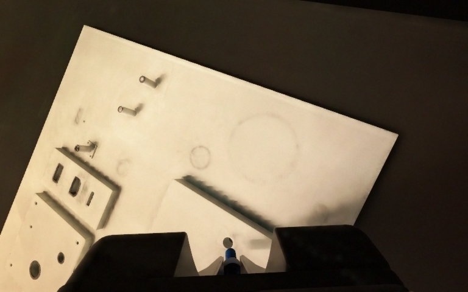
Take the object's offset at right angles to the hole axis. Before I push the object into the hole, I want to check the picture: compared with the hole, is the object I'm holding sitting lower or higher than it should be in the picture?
lower

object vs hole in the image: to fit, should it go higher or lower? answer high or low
high

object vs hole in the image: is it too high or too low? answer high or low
low

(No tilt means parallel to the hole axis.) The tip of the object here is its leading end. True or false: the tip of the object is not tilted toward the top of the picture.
False

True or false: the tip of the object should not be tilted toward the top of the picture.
True

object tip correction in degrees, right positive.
24

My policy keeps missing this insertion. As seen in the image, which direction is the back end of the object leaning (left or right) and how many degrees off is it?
Right, 24 degrees

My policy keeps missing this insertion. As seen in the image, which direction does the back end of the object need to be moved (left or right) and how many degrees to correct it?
Left, 24 degrees

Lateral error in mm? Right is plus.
8 mm

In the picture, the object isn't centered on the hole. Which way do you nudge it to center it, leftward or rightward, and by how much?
Leftward, 8 mm

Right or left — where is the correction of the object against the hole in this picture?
Left
